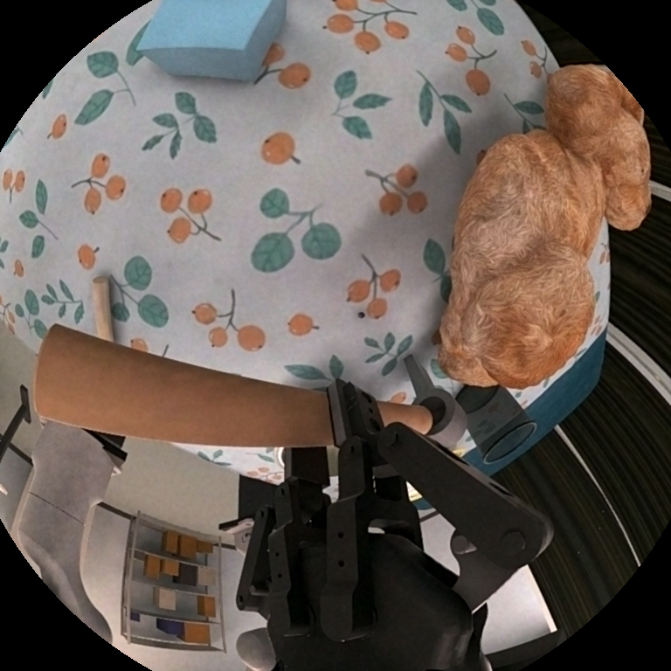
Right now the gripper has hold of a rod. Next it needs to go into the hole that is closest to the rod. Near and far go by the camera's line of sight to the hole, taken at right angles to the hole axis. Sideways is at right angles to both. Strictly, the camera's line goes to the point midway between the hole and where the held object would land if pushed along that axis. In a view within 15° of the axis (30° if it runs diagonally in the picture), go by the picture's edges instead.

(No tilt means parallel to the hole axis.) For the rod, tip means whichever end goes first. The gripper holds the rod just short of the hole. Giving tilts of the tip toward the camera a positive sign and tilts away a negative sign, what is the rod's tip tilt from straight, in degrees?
-17°
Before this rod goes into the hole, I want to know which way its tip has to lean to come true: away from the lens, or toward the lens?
Toward the lens
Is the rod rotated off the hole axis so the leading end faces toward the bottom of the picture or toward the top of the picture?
Up
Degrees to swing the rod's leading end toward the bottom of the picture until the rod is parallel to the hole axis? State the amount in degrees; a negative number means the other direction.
13
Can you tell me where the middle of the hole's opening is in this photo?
[430, 411]
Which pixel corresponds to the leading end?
[418, 420]
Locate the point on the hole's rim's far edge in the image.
[420, 402]
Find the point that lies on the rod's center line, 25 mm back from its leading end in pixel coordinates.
[407, 421]
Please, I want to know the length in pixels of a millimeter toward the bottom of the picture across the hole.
1.1
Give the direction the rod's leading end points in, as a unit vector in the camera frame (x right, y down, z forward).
[0.64, 0.27, 0.72]
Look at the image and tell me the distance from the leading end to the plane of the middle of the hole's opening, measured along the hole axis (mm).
11
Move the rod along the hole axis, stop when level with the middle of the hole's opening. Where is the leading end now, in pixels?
[423, 424]
